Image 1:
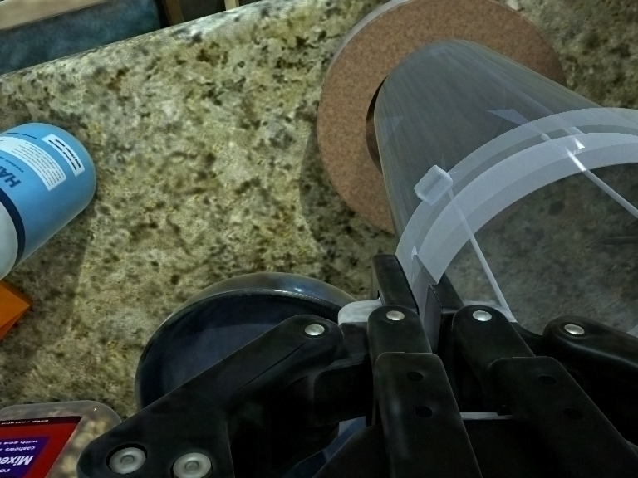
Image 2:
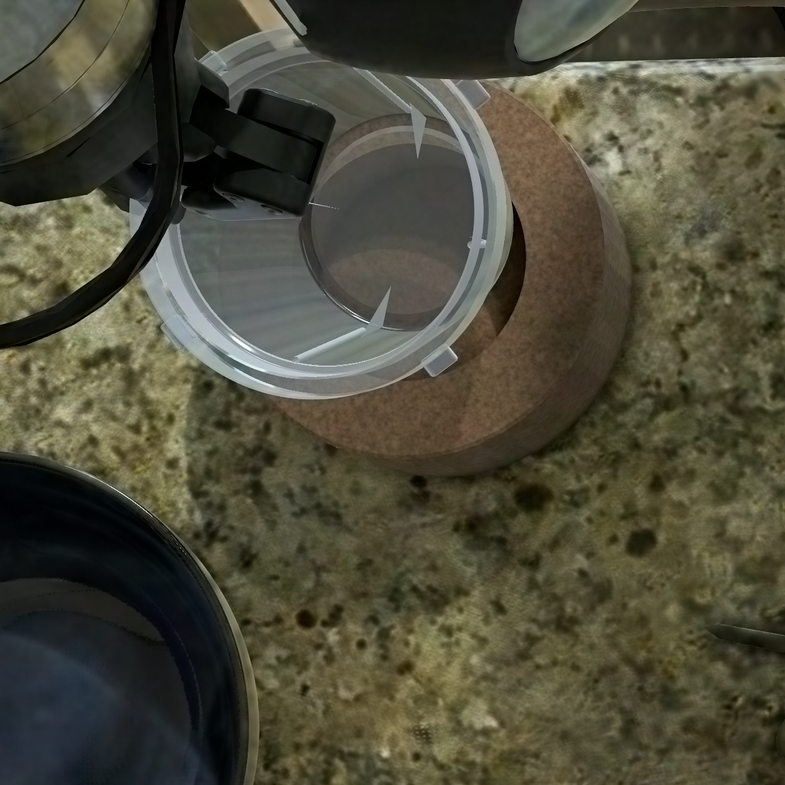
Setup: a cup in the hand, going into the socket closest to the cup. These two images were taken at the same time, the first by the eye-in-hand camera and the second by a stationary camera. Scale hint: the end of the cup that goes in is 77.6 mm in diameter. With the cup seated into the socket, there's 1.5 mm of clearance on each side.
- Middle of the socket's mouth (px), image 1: [441, 127]
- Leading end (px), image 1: [443, 110]
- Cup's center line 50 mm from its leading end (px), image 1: [471, 150]
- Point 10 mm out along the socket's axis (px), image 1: [443, 132]
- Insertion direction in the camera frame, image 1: [0.05, -0.41, 0.91]
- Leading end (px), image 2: [406, 223]
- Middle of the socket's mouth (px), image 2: [407, 261]
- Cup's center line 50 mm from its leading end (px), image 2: [380, 220]
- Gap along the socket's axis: 10.3 mm
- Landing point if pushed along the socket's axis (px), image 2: [413, 228]
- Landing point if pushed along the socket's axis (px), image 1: [440, 107]

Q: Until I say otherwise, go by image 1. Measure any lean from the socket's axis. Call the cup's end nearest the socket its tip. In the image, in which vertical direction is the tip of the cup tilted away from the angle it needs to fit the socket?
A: Up

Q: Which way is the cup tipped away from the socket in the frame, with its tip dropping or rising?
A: rising

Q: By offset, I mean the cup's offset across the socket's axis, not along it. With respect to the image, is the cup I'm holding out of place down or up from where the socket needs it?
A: up

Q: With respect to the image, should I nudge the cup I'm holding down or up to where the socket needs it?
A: down

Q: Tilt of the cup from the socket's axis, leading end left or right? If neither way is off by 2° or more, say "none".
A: Left

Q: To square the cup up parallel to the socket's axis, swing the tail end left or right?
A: Left

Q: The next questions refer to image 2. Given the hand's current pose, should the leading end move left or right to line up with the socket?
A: Left

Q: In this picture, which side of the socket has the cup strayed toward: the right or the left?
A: It has strayed toward the right.
